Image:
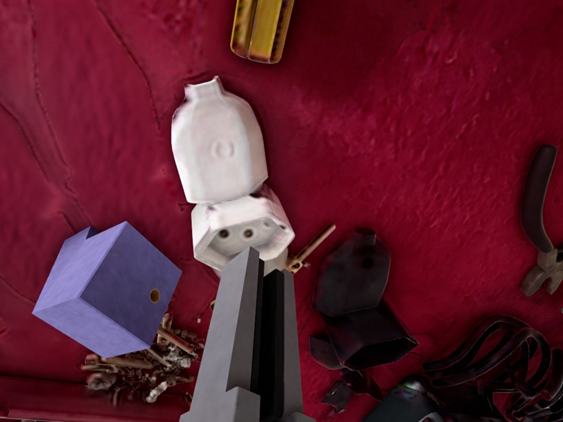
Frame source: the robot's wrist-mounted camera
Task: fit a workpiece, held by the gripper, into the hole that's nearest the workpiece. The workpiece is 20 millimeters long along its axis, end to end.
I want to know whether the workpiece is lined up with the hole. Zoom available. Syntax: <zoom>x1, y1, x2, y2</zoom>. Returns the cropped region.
<zoom>110, 270, 230, 390</zoom>
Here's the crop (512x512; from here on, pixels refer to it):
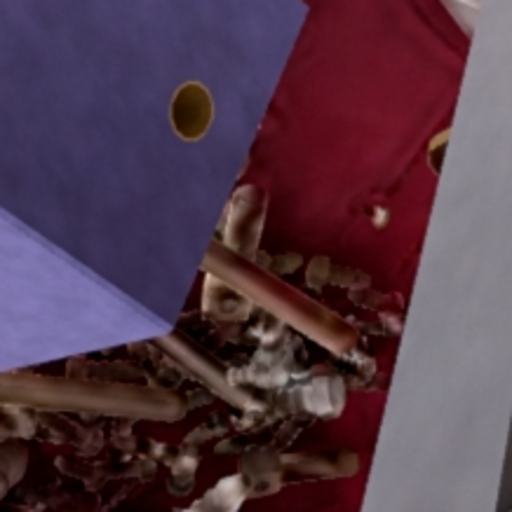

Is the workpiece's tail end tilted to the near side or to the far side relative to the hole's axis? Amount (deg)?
3 degrees to the near side

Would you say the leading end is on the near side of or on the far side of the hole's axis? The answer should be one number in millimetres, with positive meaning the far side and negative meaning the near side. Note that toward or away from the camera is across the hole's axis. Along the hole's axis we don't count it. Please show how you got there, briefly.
Leading end at (437, 160), hole at (192, 111)
Gap along the axis ≈ 19.1 mm
Pushed straight in, it lands at (270, 205)
Its miss has a component of 55.3 px to the far side
Scale that way ≈ 8.99 px/mm
Offset = 55.3 / 8.99 = 6.2 mm
Answer: 6.2

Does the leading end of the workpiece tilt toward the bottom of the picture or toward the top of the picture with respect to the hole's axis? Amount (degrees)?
11 degrees down

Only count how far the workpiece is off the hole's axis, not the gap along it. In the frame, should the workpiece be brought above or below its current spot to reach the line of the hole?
Above

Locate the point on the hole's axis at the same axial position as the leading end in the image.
(359, 58)
